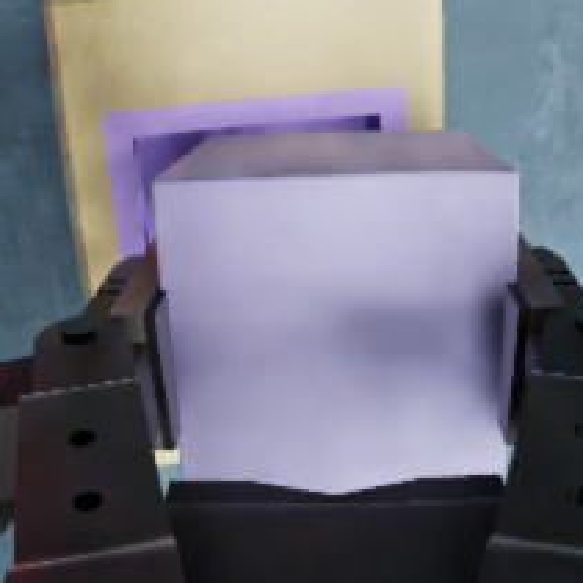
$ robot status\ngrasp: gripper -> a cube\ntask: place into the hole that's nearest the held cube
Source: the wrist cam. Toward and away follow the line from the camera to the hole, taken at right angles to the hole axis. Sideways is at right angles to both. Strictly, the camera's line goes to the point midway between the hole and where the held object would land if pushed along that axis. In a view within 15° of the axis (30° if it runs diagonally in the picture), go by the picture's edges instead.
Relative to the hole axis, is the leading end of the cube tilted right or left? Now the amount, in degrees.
Right, 9°
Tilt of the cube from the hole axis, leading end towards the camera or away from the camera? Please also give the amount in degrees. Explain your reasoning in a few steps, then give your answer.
Leading end at (339, 254)
50 mm back along its center line: (339, 349)
If it were straight, that would be at (410, 380)
The difference has a component of 52.2 px towards the camera
At about 5.81 px/mm, that's 52.2 / 5.81 = 9.0 mm
Its rear end leans asin(9.0 / 50) = 10° that way, so its leading end points away from the camera
=> Away, 10°
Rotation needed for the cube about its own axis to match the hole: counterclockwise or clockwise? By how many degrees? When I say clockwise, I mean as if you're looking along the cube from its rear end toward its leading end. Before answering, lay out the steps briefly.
Across its leading end, its midline runs from (216, 257) to (461, 252)
Matched to the hole, that would run from (217, 260) to (461, 248)
So it's rolled about 2° clockwise
=> Counterclockwise, 2°
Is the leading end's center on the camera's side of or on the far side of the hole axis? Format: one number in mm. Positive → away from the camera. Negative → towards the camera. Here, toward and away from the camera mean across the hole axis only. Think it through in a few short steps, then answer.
Leading end at (339, 254), hole at (266, 241)
Gap along the axis ≈ 10.0 mm
Pushed straight in, it lands at (329, 237)
Its miss has a component of 22.6 px away from the camera
Scale that way ≈ 4.34 px/mm
Offset = 22.6 / 4.34 = 5.2 mm
=> 5.2
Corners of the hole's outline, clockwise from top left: (131, 137), (380, 113), (384, 332), (162, 361)
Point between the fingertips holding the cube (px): (337, 285)
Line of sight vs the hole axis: 22°
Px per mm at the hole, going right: 4.7
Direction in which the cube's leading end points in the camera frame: [0.01, -0.28, 0.96]
